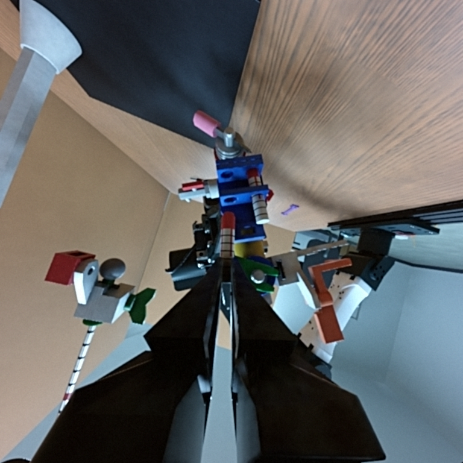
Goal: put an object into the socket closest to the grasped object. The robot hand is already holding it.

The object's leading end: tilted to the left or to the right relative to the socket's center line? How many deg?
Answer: Right, 10 degrees
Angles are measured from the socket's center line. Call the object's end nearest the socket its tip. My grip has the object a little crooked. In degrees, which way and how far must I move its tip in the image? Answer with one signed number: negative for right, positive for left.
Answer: 10°
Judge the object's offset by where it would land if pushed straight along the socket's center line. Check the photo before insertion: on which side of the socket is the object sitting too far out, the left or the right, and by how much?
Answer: The left, 3.1 mm
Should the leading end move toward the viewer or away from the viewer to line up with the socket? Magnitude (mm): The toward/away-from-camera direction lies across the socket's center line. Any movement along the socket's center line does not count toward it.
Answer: Away, 6.3 mm
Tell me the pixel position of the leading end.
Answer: (228, 213)
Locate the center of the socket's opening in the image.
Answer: (230, 200)
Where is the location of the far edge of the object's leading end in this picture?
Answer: (228, 214)
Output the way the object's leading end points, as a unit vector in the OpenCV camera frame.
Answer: [0.03, -0.98, 0.21]
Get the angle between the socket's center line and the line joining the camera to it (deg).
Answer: 67 degrees
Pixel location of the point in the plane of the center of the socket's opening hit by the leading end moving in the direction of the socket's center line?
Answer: (226, 197)
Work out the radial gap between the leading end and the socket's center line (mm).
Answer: 7.0 mm
